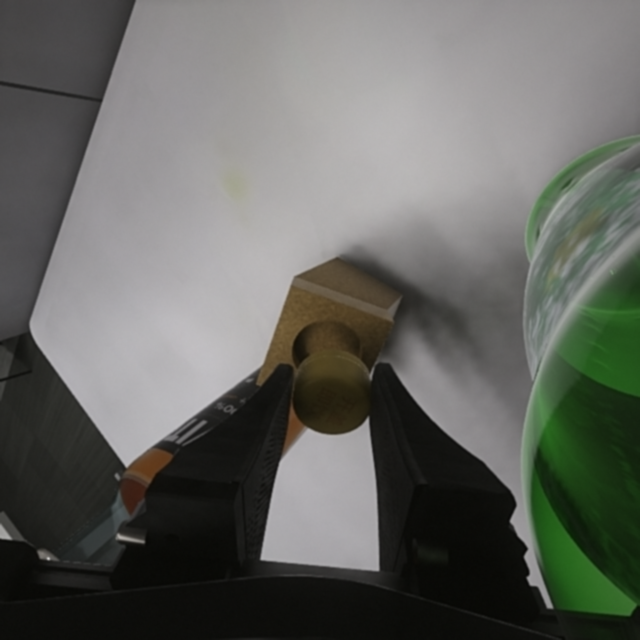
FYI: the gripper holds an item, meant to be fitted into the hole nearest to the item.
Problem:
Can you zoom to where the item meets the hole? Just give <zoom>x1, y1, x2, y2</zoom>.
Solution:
<zoom>240, 280, 420, 460</zoom>
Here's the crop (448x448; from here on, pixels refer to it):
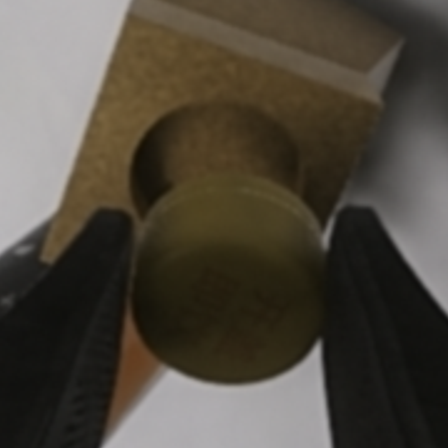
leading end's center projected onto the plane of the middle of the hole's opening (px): (227, 182)
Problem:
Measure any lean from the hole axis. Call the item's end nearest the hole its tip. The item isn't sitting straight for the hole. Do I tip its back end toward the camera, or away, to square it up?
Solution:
Toward
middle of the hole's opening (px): (216, 182)
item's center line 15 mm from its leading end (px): (227, 311)
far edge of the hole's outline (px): (219, 259)
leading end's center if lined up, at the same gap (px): (218, 250)
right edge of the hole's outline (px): (304, 178)
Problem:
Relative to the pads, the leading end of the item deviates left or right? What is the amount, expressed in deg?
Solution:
left, 0.1 degrees
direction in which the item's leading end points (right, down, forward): [0.07, -0.47, 0.88]
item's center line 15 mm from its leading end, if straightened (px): (233, 298)
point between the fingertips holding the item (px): (231, 269)
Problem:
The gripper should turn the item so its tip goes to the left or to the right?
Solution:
So the tip goes to the left.
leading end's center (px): (231, 250)
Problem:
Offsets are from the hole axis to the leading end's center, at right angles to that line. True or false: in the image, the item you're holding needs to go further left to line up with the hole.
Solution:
True
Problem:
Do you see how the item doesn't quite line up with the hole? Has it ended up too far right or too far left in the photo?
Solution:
It's ended up too far right.
